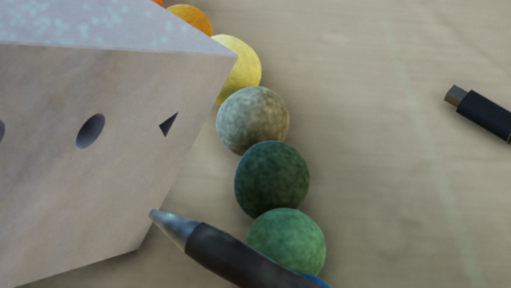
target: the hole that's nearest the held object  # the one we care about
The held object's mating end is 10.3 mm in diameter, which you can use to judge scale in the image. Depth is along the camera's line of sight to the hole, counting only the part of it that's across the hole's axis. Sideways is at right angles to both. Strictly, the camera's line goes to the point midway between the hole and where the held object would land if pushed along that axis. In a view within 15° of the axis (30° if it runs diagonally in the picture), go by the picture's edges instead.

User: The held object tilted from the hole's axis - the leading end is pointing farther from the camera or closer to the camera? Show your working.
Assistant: If it were straight, the held object would be seen about 69° from end-on
It's seen about 72° from end-on
Its back end leans 72 - 69 = 3° farther from the camera, so its leading end points closer to the camera
So: Closer
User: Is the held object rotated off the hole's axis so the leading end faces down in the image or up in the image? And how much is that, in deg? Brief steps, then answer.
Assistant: Leading end at (150, 212)
30 mm back along its center line: (253, 271)
If it were straight, that would be at (244, 282)
The difference has a component of 13.5 px up in the image
At about 4.19 px/mm, that's 13.5 / 4.19 = 3.2 mm
Its back end leans asin(3.2 / 30) = 6° that way, so its leading end points down in the image
So: 6° down
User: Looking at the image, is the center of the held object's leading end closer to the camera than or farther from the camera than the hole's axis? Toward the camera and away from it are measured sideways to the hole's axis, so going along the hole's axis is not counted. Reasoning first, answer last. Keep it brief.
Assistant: Leading end at (150, 212), hole at (90, 131)
Gap along the axis ≈ 30.0 mm
Pushed straight in, it lands at (65, 149)
Its miss has a component of 9.4 px closer to the camera
Scale that way ≈ 1.75 px/mm
Offset = 9.4 / 1.75 = 5.4 mm
So: Closer
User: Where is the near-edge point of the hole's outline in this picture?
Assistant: (82, 125)
